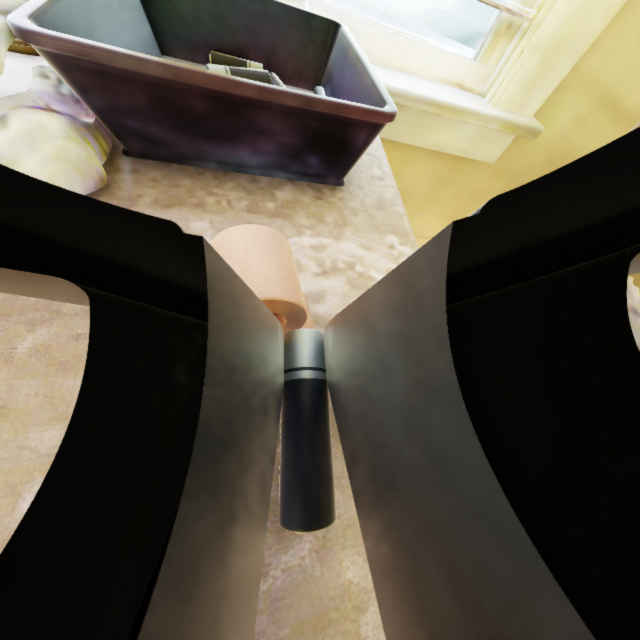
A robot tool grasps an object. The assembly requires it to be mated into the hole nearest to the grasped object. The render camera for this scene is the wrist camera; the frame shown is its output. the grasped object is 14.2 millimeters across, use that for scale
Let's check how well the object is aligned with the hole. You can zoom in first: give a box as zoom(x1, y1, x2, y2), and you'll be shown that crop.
zoom(130, 280, 420, 570)
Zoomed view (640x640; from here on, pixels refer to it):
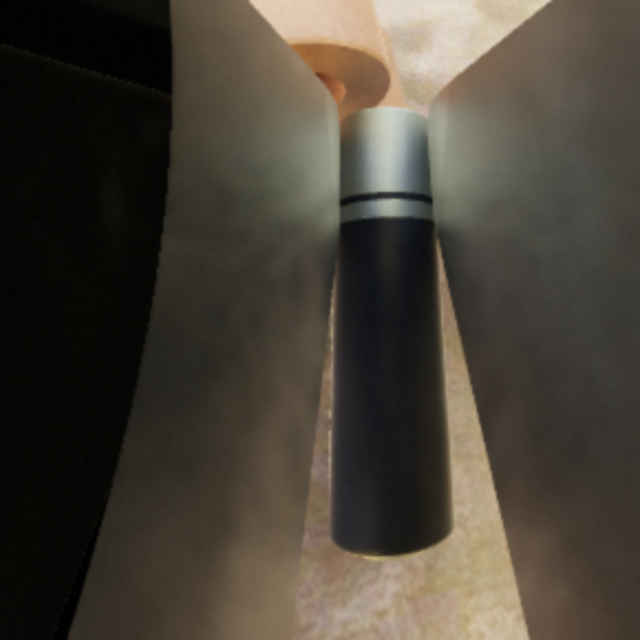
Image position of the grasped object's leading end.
x=383, y=117
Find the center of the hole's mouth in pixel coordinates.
x=291, y=99
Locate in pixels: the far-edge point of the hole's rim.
x=299, y=121
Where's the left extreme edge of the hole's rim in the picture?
x=234, y=109
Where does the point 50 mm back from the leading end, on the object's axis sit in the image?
x=393, y=539
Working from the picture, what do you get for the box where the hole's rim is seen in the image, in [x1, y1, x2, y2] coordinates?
[233, 71, 345, 123]
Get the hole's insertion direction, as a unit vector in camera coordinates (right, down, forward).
[-0.23, -0.87, 0.43]
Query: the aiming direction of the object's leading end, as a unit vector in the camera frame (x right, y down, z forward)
[-0.05, -0.90, 0.43]
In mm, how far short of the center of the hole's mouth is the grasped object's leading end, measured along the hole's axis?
3.5 mm
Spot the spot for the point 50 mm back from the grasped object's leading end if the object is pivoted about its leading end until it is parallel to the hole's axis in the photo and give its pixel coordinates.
x=476, y=526
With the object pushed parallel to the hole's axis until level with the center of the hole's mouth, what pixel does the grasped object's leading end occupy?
x=379, y=96
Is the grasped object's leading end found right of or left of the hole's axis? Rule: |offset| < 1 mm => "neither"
right
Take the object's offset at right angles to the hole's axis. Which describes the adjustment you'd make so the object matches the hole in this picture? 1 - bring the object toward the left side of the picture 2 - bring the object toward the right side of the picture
1
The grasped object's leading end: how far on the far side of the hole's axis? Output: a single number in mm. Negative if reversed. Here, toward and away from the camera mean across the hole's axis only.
4.5
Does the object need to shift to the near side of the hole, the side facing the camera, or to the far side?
near
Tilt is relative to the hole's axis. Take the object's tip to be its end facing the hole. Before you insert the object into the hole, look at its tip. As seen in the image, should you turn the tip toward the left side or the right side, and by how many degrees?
The left side, 11 degrees
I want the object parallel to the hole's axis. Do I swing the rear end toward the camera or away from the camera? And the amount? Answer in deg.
toward, 1 degree
